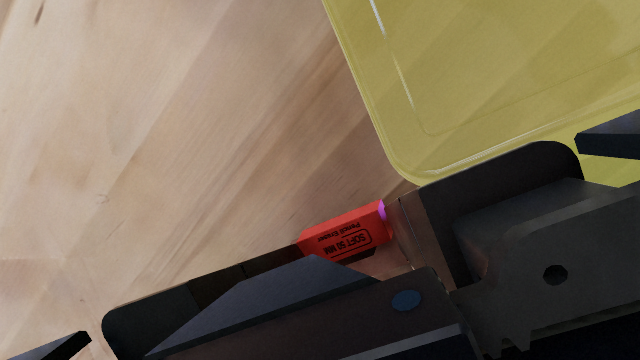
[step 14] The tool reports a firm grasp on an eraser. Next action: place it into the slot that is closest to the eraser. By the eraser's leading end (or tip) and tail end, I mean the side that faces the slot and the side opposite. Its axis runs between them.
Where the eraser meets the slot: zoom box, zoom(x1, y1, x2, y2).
zoom(270, 150, 480, 360)
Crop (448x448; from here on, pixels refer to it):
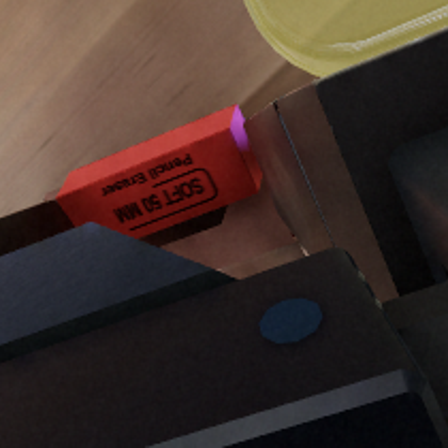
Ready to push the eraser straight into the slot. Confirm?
No. Tilt the eraser's tail end 3° right and 13° away from the camera, pivoting on its leading end. Move the eraser 11.3 mm left. Then push it straight in.
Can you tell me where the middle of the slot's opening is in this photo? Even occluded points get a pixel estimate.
(139, 240)
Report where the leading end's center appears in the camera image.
(179, 211)
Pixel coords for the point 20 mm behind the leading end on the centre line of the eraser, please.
(145, 151)
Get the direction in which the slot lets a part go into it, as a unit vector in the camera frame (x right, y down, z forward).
[0.42, 0.87, 0.26]
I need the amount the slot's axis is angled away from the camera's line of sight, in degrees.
58°
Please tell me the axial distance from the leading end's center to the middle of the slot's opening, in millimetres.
2.4 mm
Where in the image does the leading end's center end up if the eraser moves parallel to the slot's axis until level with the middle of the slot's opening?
(183, 219)
